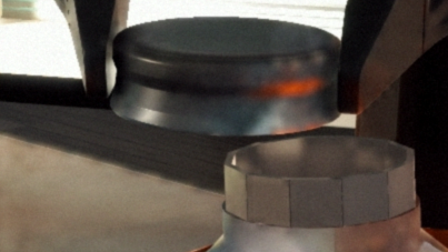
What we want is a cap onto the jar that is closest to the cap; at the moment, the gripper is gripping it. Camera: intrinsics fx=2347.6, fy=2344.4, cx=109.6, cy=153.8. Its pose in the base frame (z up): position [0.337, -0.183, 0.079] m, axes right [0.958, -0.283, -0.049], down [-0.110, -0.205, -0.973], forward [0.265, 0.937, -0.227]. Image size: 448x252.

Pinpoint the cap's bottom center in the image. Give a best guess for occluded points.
(226, 107)
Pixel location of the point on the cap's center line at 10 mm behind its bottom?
(227, 54)
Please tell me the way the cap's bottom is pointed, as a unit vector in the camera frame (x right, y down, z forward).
[-0.01, 0.97, 0.26]
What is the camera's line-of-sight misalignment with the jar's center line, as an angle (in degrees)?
77
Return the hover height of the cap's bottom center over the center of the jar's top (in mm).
12.3
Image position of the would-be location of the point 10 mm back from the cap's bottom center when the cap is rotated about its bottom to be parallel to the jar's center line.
(224, 53)
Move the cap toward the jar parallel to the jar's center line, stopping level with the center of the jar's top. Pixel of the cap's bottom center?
(228, 173)
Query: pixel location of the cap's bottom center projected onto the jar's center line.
(317, 92)
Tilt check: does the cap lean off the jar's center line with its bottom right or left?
Left
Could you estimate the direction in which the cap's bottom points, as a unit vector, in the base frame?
[-0.05, 0.05, -1.00]
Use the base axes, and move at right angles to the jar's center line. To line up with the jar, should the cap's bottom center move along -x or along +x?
+x
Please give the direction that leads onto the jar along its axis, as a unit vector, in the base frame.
[0.00, 0.00, -1.00]
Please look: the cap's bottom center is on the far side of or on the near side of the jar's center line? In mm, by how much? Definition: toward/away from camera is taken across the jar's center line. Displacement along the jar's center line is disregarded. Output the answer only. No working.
11.1 mm to the near side
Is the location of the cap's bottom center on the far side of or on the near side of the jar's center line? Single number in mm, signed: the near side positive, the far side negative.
+11.1
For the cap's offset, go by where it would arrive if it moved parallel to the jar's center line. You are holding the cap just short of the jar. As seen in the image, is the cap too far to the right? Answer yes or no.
No
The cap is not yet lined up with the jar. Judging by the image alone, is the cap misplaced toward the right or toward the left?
Toward the left
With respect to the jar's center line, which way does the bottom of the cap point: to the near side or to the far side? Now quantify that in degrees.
1° to the far side
